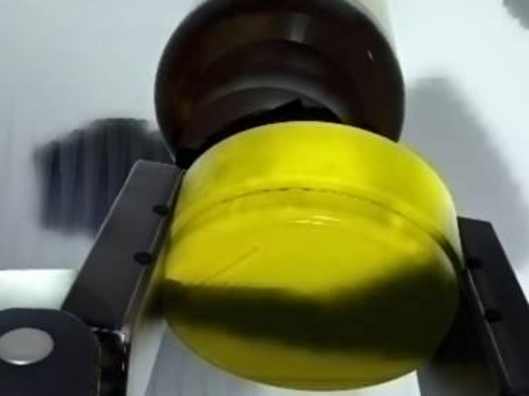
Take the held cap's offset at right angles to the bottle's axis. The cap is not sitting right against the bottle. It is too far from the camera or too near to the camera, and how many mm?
Too near to the camera, by 2.9 mm.
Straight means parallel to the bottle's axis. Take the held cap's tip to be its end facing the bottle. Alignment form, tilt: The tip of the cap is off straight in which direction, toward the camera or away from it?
The tip is off straight by 14.1° toward the camera.
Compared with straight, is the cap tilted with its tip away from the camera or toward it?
It's tilted with its tip toward the camera.
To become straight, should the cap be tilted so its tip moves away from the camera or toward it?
It should be tilted so its tip moves away from the camera.
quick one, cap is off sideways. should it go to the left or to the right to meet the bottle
to the left
